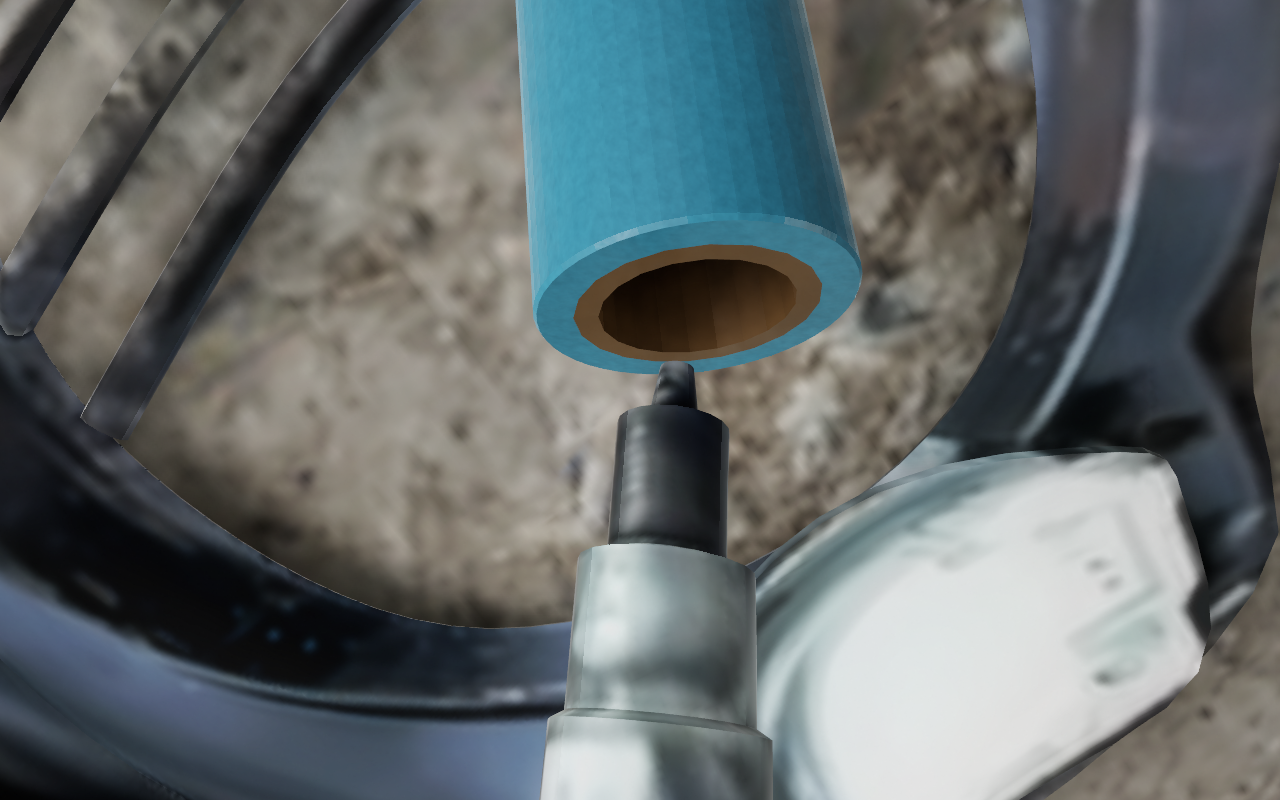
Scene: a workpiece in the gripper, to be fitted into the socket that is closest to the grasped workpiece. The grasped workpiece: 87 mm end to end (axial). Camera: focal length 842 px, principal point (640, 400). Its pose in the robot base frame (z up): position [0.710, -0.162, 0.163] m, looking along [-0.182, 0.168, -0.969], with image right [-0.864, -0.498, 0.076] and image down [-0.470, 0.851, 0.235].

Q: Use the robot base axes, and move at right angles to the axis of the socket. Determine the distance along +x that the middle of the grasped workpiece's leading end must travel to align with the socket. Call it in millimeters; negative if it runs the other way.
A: -1.3
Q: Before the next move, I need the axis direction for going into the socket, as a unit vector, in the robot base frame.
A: [0.45, -0.68, -0.57]
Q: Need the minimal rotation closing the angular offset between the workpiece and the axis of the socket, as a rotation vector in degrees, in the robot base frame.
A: [0, -6, 7]
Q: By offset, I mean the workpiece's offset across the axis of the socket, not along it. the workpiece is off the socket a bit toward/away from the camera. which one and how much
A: away, 2.9 mm
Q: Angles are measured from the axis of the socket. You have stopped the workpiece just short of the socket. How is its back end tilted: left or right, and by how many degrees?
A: Left, 8°
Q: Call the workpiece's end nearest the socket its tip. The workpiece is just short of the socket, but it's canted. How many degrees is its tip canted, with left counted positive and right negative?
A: -8°
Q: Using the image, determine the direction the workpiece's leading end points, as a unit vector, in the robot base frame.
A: [0.30, -0.73, -0.62]
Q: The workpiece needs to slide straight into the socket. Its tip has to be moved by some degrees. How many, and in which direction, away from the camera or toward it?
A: 5 degrees, toward the camera.
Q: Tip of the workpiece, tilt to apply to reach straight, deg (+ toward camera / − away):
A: 5°
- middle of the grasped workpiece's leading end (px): (676, 368)
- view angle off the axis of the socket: 63 degrees
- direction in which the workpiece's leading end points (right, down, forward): [0.06, -0.90, 0.43]
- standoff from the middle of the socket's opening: 5.5 mm
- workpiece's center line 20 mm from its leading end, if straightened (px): (697, 539)
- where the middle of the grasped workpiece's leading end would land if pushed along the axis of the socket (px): (671, 325)
